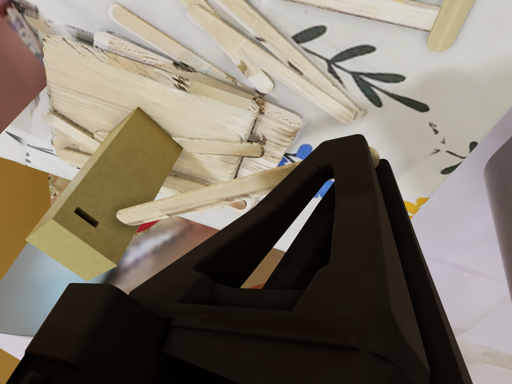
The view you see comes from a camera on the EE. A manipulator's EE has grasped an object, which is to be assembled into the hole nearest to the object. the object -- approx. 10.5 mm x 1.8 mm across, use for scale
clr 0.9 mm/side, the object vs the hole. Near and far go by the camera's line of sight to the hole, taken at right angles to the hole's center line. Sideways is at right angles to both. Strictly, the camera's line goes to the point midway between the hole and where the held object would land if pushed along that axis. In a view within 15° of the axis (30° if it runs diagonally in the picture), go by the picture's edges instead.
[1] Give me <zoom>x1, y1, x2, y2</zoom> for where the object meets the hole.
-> <zoom>40, 150, 190, 300</zoom>
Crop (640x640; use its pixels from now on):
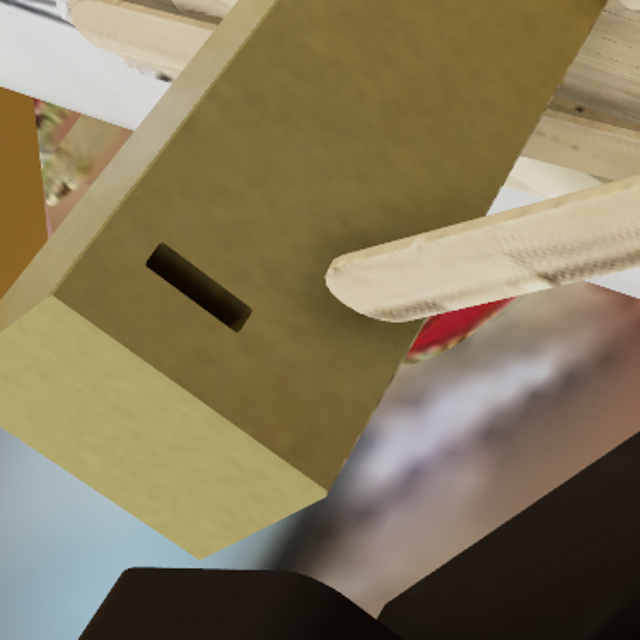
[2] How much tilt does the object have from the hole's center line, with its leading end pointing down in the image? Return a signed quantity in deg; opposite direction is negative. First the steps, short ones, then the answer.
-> Leading end at (344, 296)
30 mm back along its center line: (539, 247)
If it were straight, that would be at (506, 195)
The difference has a component of 61.7 px down in the image
At about 10.26 px/mm, that's 61.7 / 10.26 = 6.0 mm
Its back end leans asin(6.0 / 30) = 12° that way, so its leading end points up in the image
=> -12
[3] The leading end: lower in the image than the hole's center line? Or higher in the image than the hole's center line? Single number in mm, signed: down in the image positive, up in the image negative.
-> 9.2
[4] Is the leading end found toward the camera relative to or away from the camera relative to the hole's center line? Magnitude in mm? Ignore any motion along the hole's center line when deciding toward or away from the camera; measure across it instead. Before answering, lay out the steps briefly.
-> Leading end at (344, 296), hole at (199, 287)
Gap along the axis ≈ 11.5 mm
Pushed straight in, it lands at (290, 330)
Its miss has a component of 48.6 px away from the camera
Scale that way ≈ 8.02 px/mm
Offset = 48.6 / 8.02 = 6.1 mm
=> away, 6.1 mm
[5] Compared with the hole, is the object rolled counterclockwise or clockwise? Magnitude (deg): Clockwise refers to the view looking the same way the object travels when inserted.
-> counterclockwise, 8°
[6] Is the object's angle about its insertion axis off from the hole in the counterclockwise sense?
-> Yes.
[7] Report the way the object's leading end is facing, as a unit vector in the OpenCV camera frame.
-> [-0.81, 0.20, 0.55]
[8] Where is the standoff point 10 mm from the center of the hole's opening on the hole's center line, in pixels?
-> (245, 256)
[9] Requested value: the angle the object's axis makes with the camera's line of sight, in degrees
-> 39°
